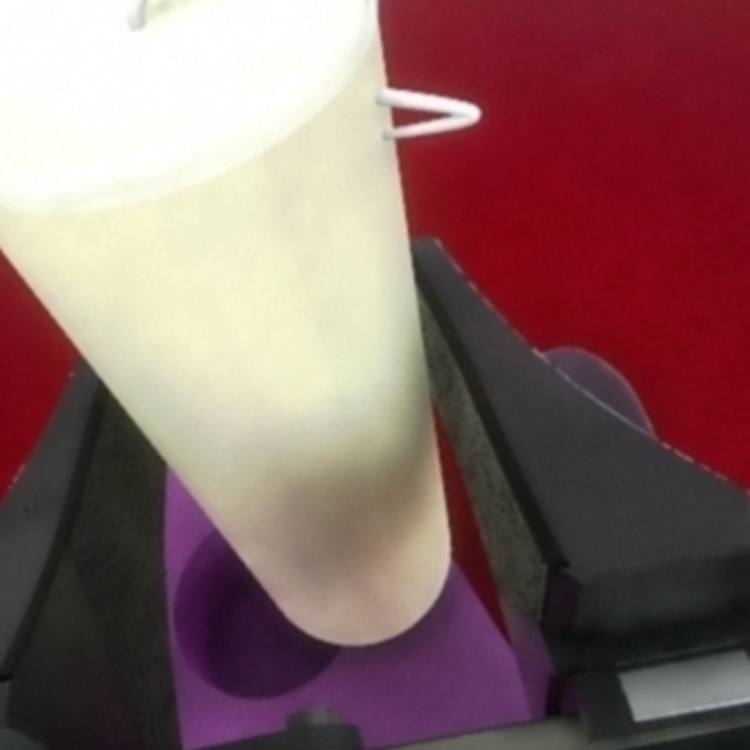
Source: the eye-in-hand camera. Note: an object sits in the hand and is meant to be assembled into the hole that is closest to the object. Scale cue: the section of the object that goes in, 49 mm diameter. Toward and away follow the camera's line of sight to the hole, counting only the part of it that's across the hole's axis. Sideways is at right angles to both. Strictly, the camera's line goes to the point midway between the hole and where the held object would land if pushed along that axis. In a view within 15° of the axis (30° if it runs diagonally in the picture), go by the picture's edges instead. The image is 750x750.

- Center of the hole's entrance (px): [263, 594]
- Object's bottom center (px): [355, 547]
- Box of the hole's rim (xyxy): [173, 506, 358, 699]
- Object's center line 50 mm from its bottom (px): [319, 461]
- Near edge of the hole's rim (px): [307, 683]
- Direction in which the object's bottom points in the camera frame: [0.21, 0.61, 0.77]
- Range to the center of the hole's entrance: 20.6 cm
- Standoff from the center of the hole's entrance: 4.5 mm
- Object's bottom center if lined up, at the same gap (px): [259, 588]
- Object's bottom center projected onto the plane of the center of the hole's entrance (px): [358, 555]

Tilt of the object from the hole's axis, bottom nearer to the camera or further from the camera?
Further

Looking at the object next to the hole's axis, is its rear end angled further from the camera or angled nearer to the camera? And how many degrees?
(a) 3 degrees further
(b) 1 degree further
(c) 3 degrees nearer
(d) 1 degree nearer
c

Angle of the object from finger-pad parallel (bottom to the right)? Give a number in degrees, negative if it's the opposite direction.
1
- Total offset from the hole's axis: 27.1 mm
